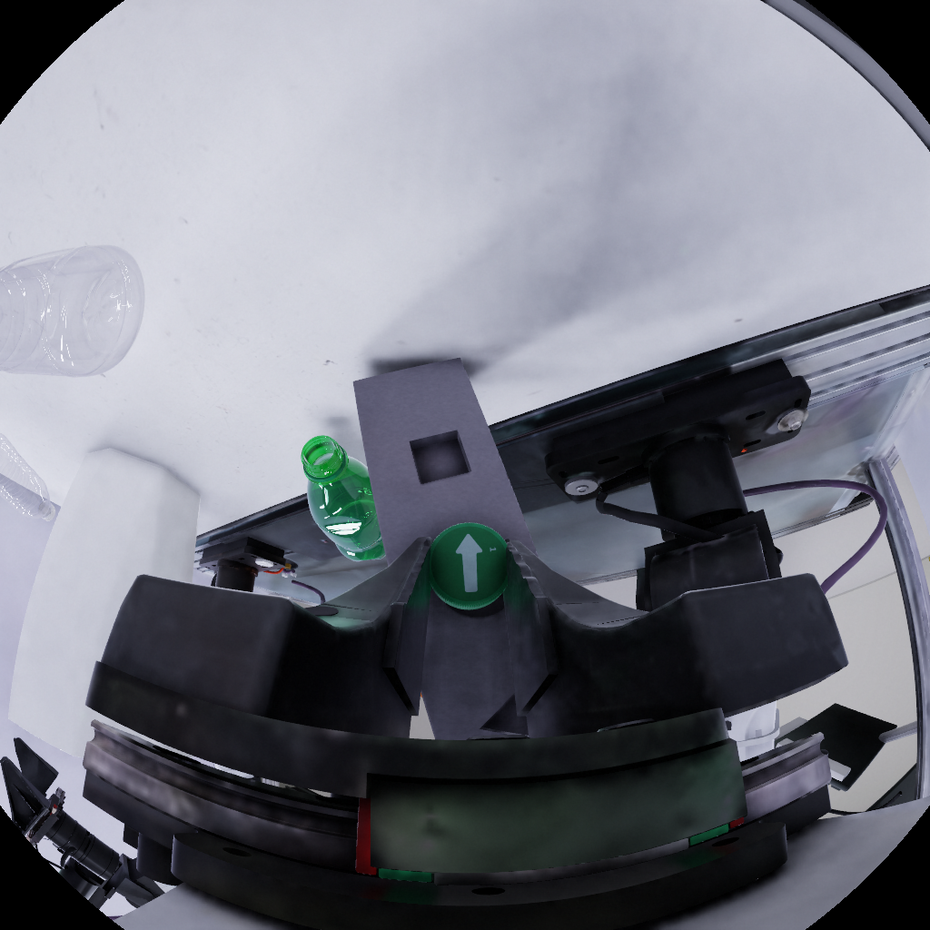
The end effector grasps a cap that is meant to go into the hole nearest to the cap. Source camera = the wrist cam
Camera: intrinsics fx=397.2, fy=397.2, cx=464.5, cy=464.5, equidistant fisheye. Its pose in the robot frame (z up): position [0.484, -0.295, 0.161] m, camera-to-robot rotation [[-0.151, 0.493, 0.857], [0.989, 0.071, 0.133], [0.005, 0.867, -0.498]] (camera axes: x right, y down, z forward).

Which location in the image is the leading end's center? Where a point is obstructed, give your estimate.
(468, 569)

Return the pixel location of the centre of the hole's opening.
(477, 576)

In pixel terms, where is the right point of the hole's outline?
(518, 576)

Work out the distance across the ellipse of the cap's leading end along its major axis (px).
82 px

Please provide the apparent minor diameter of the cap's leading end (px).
79 px

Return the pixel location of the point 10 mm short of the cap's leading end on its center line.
(469, 564)

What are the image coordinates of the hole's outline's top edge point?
(476, 537)

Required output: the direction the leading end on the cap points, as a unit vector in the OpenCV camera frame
[-0.02, 0.41, 0.91]

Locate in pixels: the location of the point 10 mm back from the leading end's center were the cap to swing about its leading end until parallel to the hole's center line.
(469, 561)

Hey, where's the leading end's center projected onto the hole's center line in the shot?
(479, 566)

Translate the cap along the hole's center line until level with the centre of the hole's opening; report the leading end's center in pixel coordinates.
(467, 579)

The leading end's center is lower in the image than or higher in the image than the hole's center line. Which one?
lower

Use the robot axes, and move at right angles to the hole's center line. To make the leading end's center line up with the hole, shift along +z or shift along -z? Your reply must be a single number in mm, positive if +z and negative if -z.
-1.2

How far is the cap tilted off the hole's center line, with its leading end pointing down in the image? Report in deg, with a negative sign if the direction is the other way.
-6

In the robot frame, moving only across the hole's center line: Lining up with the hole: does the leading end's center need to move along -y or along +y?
+y

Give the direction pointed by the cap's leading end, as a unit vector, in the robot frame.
[0.99, 0.13, -0.10]

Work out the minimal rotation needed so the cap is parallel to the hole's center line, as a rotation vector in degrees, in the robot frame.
[1, -5, 0]
